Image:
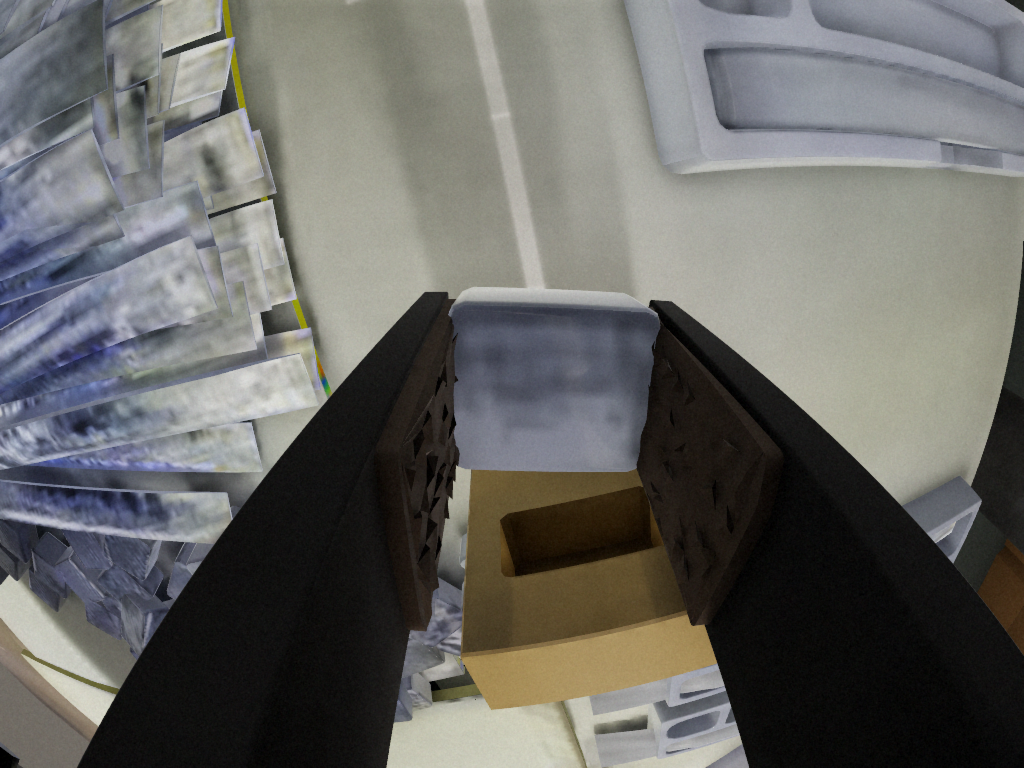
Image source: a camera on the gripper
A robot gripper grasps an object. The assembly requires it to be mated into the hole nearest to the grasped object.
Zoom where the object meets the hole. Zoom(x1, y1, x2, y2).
zoom(330, 220, 860, 750)
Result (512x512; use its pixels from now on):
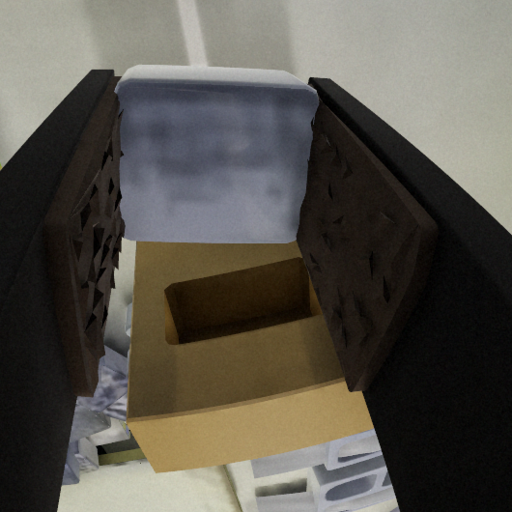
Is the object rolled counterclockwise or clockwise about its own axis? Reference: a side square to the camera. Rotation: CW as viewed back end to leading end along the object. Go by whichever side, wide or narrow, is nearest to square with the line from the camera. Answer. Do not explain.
Counterclockwise
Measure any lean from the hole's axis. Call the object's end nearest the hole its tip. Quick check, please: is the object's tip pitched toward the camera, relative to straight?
Yes
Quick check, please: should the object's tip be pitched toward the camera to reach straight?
No
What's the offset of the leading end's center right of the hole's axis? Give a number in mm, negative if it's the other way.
-4
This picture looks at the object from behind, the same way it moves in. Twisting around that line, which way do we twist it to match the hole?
Counterclockwise.
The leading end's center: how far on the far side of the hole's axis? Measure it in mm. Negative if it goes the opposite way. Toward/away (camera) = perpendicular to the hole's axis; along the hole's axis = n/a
-2
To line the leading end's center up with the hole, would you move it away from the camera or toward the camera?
Away
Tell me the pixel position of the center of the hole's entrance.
[242, 298]
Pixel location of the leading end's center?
[206, 222]
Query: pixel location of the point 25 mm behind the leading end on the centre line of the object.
[214, 87]
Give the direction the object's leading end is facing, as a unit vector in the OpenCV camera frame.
[-0.03, 0.94, 0.34]
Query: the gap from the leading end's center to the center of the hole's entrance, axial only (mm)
22 mm
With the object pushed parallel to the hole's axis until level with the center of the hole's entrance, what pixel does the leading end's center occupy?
[224, 307]
